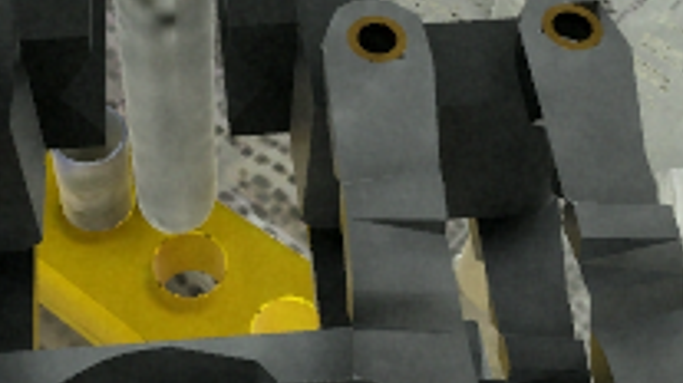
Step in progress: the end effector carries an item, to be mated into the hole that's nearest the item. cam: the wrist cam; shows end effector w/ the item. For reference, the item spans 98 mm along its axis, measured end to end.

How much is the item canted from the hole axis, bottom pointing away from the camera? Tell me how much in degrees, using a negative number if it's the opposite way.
-7.4
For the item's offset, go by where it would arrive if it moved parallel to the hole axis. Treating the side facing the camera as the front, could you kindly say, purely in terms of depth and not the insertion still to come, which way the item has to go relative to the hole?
Toward the back
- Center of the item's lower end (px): (177, 211)
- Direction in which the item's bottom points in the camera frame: [0.02, 0.78, 0.62]
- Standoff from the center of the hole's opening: 28.2 mm
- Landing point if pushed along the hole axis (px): (182, 281)
